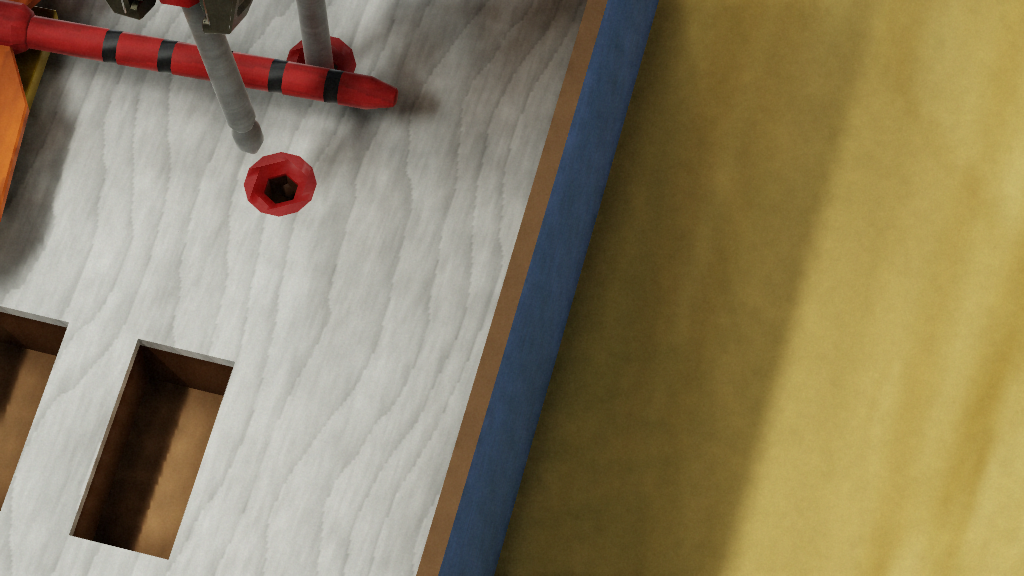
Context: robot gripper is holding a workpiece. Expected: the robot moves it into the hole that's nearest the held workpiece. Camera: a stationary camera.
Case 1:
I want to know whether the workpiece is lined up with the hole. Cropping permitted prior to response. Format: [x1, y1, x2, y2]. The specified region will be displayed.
[130, 30, 360, 260]
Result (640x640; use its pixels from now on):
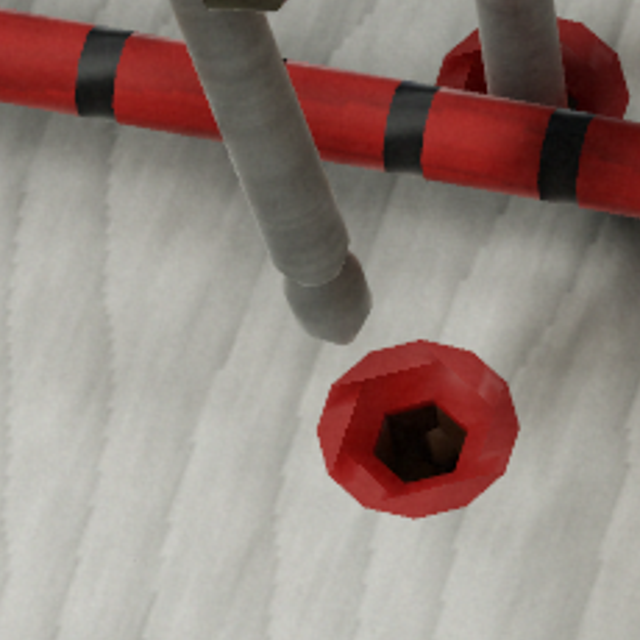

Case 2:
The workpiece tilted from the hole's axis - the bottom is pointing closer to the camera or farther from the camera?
closer

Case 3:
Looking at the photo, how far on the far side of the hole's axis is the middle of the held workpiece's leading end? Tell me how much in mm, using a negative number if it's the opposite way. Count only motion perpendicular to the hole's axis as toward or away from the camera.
0

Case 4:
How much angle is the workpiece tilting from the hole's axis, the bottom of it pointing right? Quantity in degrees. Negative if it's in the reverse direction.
6

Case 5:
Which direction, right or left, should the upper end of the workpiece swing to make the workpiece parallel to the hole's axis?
right

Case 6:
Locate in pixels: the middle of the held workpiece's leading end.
(343, 333)

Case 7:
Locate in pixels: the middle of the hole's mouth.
(417, 428)

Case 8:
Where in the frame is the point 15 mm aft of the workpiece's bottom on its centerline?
(278, 165)

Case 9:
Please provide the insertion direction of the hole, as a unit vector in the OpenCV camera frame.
[0.02, 0.44, 0.90]

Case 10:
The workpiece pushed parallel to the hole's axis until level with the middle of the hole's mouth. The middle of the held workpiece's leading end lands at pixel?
(364, 446)
